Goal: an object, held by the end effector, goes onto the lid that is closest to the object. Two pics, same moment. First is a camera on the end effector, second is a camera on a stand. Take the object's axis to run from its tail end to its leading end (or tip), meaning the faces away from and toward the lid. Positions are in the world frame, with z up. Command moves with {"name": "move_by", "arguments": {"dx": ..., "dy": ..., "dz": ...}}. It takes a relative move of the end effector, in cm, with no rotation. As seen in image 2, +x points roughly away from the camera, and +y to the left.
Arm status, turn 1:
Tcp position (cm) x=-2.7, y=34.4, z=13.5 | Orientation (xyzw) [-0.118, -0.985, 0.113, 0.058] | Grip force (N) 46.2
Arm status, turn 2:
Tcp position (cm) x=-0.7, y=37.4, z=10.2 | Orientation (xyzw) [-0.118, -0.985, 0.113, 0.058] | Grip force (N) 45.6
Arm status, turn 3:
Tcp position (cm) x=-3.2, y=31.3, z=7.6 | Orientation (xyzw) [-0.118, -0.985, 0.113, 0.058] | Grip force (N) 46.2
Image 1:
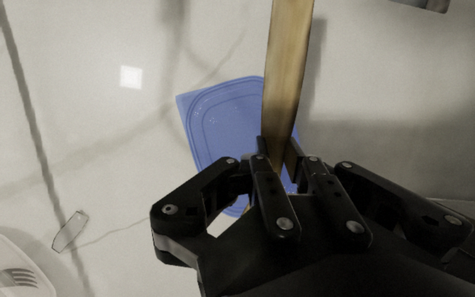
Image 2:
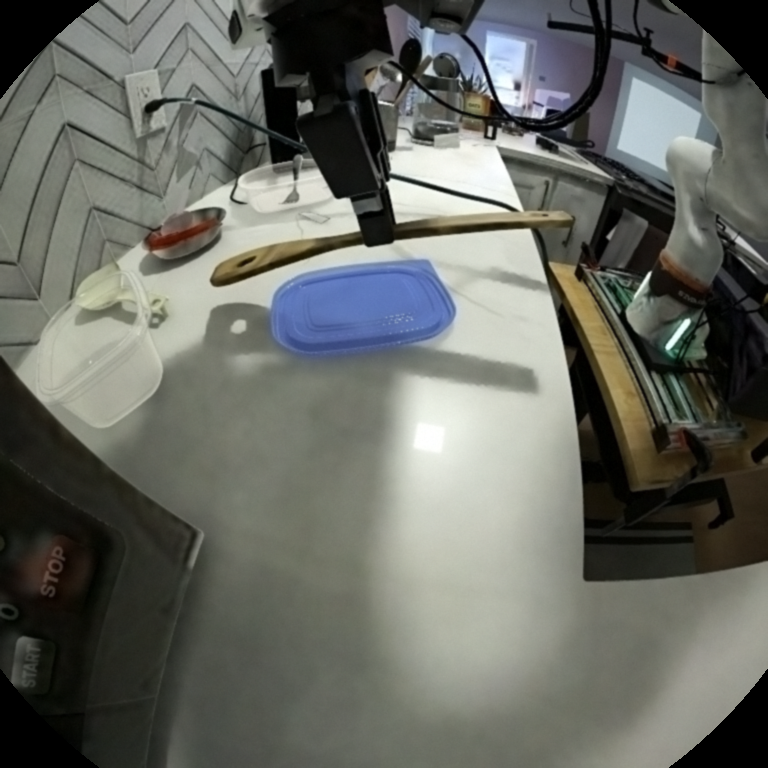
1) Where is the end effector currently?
x=-3.2, y=31.3, z=7.6
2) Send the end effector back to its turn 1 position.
{"name": "move_by", "arguments": {"dx": 0.5, "dy": 3.1, "dz": 5.9}}
